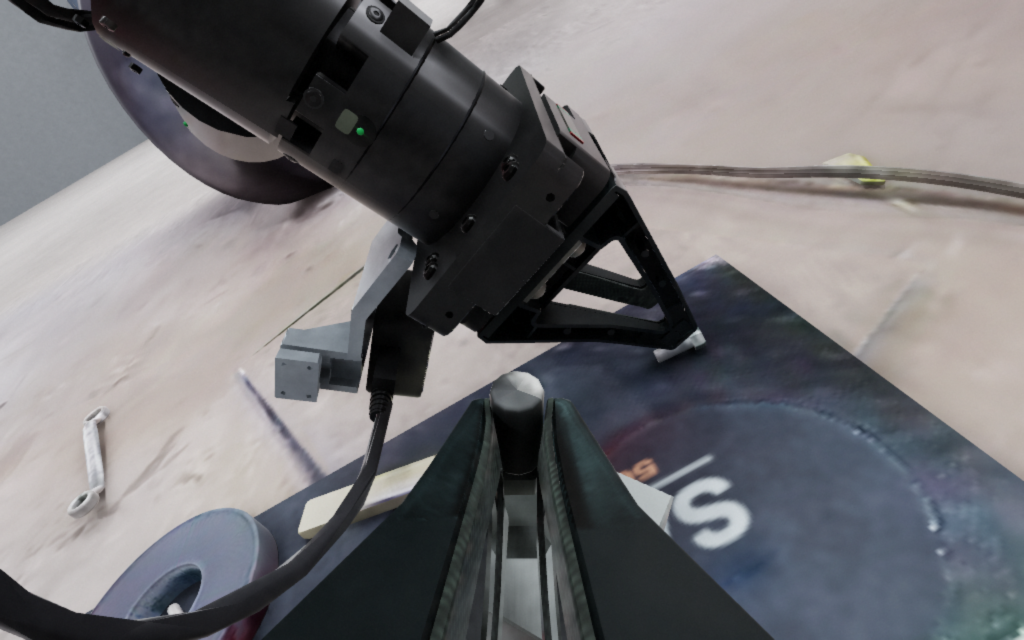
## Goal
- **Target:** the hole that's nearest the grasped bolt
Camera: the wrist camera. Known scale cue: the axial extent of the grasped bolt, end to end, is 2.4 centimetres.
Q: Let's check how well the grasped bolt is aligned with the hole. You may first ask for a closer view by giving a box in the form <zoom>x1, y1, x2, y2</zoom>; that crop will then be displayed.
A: <zoom>390, 360, 660, 630</zoom>
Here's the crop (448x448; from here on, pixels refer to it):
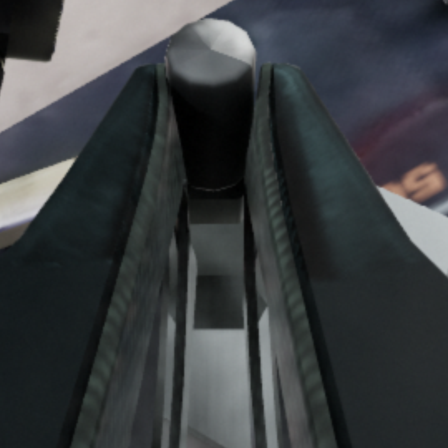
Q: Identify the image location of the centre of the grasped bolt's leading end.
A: (212, 189)
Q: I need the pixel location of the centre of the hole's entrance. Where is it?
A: (214, 270)
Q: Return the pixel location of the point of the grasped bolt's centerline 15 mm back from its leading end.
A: (212, 106)
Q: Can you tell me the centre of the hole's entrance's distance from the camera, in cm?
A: 12.4 cm
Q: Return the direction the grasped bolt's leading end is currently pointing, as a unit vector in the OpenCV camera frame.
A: [0.00, 0.75, 0.66]
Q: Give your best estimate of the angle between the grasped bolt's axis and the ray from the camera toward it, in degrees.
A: 34°
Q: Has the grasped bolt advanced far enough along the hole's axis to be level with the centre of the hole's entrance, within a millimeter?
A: no
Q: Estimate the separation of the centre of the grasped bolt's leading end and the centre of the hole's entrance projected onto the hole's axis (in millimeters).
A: 14.9 mm
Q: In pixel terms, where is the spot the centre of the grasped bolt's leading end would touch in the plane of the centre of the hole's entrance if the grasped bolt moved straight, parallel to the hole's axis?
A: (214, 259)
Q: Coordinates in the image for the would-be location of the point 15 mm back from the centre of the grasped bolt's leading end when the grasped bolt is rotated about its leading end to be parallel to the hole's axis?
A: (209, 105)
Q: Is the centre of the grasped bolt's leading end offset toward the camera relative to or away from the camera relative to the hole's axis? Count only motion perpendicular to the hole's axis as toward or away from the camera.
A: away
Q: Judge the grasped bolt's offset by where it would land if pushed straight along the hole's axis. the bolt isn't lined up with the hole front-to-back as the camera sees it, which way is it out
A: back, away from the camera
